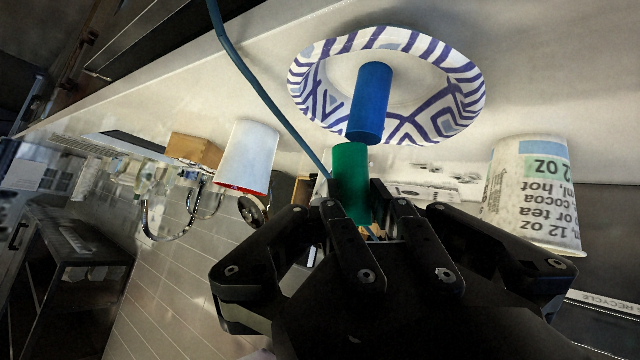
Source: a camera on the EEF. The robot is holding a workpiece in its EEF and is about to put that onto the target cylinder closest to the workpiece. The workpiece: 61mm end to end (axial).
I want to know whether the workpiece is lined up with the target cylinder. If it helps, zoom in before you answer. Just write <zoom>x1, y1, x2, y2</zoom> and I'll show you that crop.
<zoom>260, 110, 420, 270</zoom>
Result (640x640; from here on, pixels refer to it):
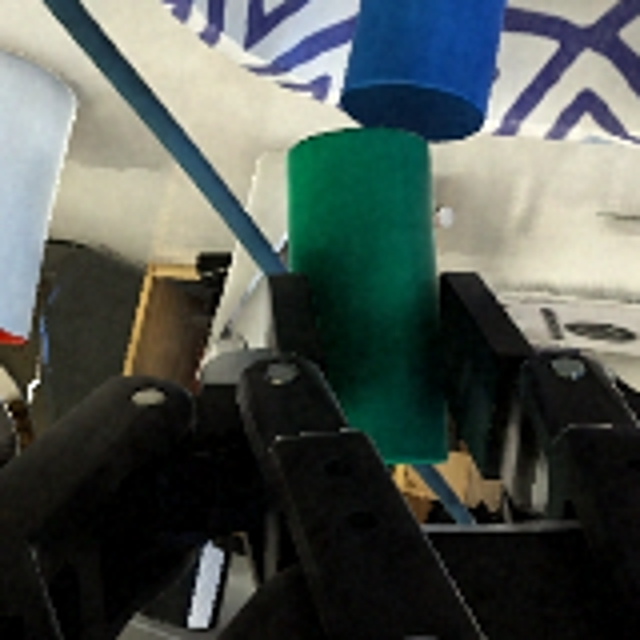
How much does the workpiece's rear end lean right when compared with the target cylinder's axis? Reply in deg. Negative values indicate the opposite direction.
14
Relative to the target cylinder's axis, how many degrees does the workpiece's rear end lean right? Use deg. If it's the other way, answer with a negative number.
14
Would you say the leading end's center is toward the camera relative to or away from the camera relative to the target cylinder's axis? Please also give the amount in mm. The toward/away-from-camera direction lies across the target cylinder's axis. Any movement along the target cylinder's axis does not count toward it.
toward, 2.1 mm
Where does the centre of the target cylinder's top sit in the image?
(410, 116)
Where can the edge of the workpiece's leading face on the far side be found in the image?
(353, 174)
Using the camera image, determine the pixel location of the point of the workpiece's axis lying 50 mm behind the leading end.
(368, 406)
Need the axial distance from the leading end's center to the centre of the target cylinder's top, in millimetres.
10.1 mm
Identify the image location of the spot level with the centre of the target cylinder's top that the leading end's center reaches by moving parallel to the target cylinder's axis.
(366, 104)
